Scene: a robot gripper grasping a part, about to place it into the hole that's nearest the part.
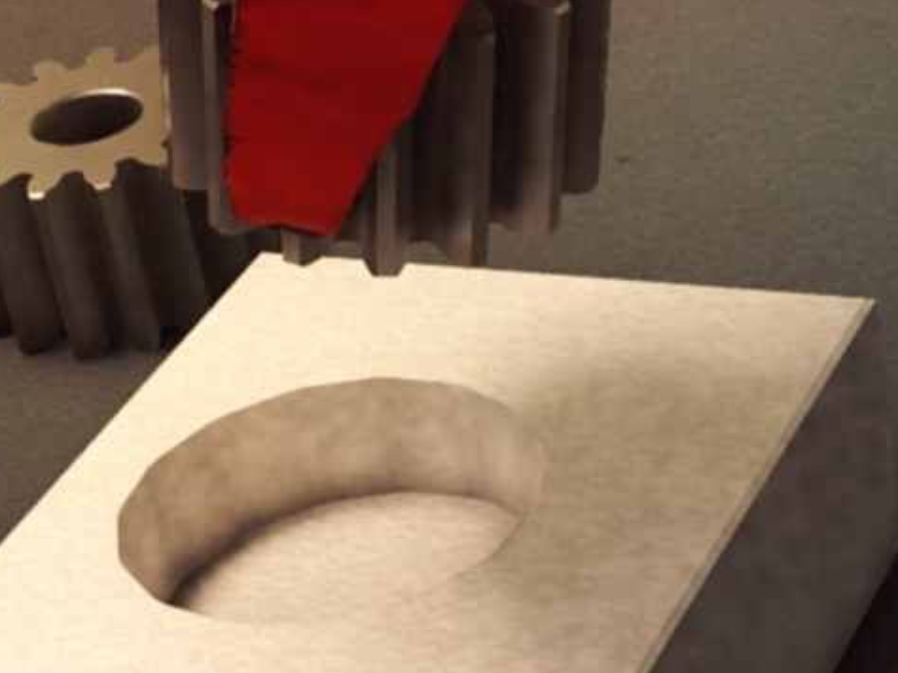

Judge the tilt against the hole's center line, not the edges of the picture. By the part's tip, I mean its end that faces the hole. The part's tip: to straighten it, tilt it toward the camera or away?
Toward, by 10°.
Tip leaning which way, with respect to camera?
Away from the camera.
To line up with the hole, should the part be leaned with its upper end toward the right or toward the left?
Its upper end should be leaned toward the left.
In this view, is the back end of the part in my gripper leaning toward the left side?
No
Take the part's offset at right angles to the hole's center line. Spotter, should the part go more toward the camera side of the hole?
No
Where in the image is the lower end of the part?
(384, 145)
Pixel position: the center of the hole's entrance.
(329, 494)
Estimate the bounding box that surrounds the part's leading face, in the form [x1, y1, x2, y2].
[164, 24, 601, 280]
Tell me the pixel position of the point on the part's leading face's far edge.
(360, 22)
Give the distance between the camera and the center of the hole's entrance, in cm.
34.5 cm
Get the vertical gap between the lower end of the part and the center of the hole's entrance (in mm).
39.1
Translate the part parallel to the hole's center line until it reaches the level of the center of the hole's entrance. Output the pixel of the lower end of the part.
(454, 480)
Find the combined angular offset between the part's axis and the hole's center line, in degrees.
14
